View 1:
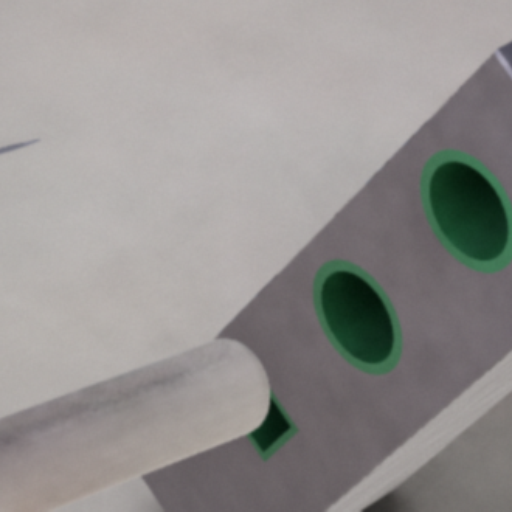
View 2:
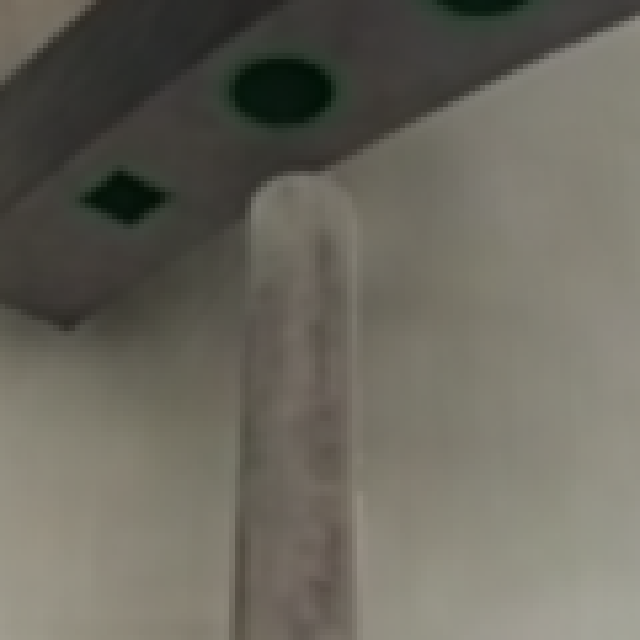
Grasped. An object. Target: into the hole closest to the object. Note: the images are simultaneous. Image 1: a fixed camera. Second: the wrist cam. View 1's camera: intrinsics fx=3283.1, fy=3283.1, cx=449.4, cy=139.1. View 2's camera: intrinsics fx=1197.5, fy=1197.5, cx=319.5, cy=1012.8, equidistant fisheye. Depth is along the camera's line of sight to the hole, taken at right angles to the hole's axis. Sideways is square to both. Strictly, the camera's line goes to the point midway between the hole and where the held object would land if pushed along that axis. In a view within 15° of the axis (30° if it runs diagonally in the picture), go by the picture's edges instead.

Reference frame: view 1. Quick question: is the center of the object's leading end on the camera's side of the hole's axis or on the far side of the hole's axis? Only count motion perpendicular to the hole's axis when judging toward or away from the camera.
Camera's side
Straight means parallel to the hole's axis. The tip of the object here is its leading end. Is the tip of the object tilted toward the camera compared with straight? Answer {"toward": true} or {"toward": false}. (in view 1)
{"toward": false}
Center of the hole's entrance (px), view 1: (357, 317)
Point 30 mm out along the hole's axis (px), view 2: (279, 233)
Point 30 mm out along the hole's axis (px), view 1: (212, 402)
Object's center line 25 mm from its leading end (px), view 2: (300, 323)
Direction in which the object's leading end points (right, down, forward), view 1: [0.70, -0.23, 0.67]
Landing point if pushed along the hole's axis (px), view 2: (302, 81)
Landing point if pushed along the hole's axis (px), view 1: (369, 308)
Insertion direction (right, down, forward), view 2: [0.00, -1.00, 0.02]
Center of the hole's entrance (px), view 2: (282, 92)
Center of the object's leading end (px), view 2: (302, 201)
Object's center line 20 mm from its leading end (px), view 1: (139, 421)
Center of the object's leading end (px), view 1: (244, 381)
